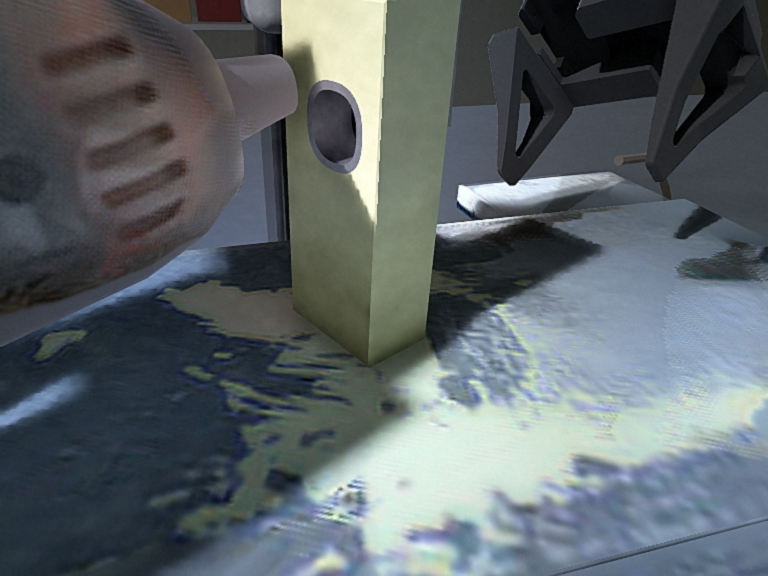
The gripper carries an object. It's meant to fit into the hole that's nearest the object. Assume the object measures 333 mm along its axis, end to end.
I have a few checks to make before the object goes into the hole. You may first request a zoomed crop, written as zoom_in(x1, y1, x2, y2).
zoom_in(0, 0, 460, 460)
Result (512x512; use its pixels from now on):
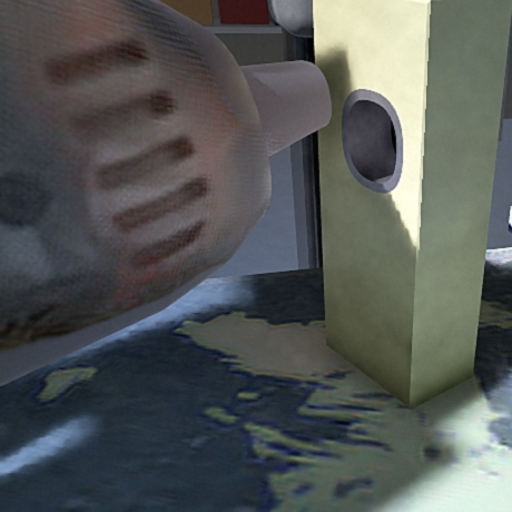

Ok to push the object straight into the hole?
Not yet. Tilt the object's rear end 8 degrees up in the image and 3 degrees farther from the camera, pivoting on its leading end. Move the object 14 mm down in the image and 7 mm closer to the camera. Then push it straight in.
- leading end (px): (310, 94)
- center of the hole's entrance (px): (371, 142)
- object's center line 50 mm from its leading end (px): (120, 152)
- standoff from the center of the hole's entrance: 11 mm
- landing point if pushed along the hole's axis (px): (346, 89)
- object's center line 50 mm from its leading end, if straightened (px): (104, 119)
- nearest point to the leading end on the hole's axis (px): (336, 148)
